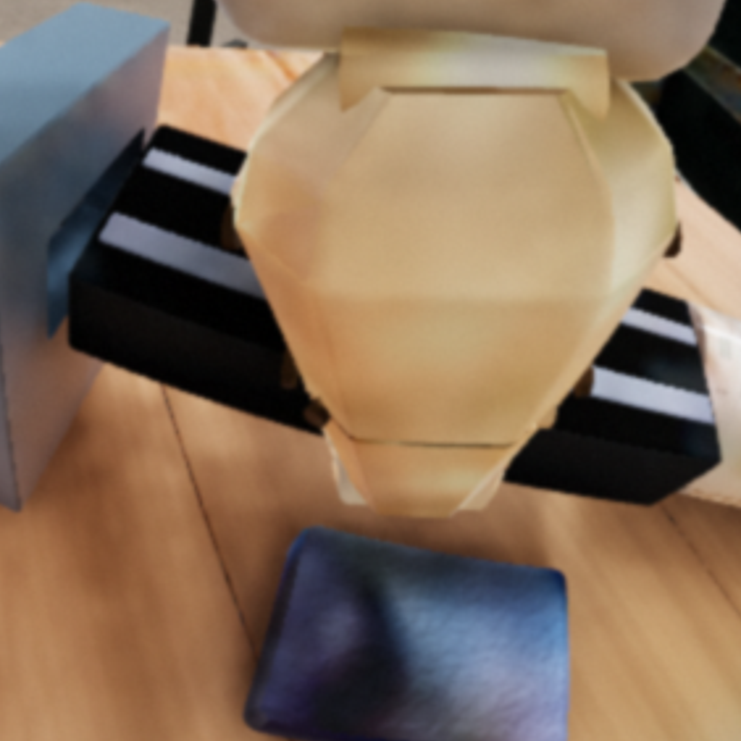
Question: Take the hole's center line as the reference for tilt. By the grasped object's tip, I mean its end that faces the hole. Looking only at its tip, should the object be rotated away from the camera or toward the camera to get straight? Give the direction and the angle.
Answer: Away from the camera, 3°
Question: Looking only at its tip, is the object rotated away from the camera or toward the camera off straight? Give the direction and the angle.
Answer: Toward the camera, 3°
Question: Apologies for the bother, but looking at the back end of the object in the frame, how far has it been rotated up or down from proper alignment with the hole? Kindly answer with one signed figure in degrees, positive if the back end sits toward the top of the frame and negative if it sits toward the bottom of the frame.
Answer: -3°
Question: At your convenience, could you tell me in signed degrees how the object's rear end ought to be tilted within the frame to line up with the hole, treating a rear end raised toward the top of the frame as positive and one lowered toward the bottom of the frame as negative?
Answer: +3°
